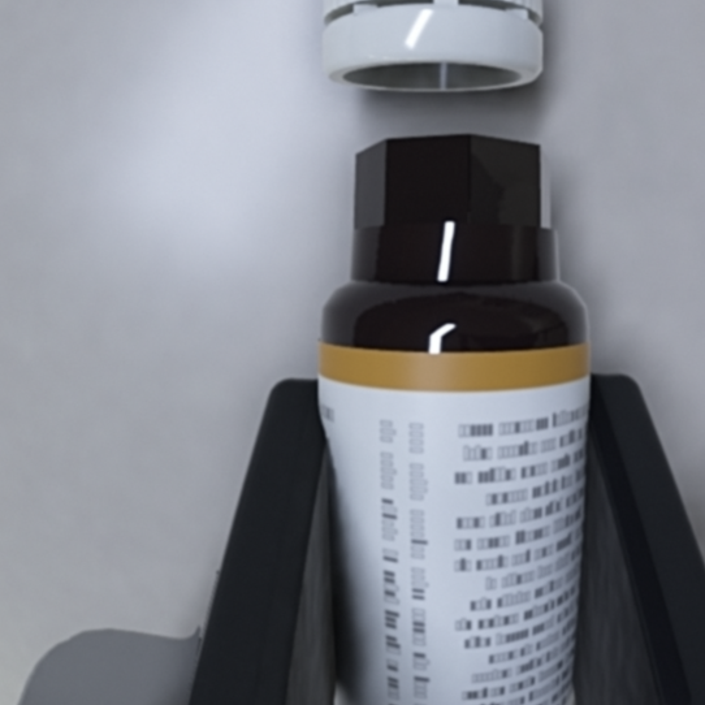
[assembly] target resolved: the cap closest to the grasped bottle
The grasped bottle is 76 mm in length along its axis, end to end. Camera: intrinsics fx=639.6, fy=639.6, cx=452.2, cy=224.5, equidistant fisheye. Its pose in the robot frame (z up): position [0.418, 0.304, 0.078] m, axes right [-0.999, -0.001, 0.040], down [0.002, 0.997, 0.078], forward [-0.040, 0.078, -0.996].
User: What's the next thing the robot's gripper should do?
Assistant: Tilt the grasped bottle's rear end 10° away from the camera, pivoting on its leading end. Shift the grasped bottle 2.1 mm left and 7.4 mm away from the camera. Then push it straight in.

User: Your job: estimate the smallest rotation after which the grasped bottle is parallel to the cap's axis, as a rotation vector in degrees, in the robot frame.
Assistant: [-10, 0, 0]

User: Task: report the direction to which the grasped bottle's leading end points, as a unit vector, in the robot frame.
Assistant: [-0.01, -0.98, -0.18]

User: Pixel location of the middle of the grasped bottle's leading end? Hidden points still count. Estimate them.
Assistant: (454, 156)

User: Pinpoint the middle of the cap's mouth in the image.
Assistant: (432, 77)

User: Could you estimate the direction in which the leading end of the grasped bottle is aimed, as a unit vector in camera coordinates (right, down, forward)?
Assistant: [0.00, -1.00, 0.10]

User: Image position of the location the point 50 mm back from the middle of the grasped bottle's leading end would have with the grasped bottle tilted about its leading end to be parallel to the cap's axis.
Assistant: (453, 616)

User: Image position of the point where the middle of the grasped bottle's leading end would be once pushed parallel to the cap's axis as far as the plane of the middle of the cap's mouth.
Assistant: (454, 65)

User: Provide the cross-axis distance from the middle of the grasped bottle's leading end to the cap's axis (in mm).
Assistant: 7.7 mm
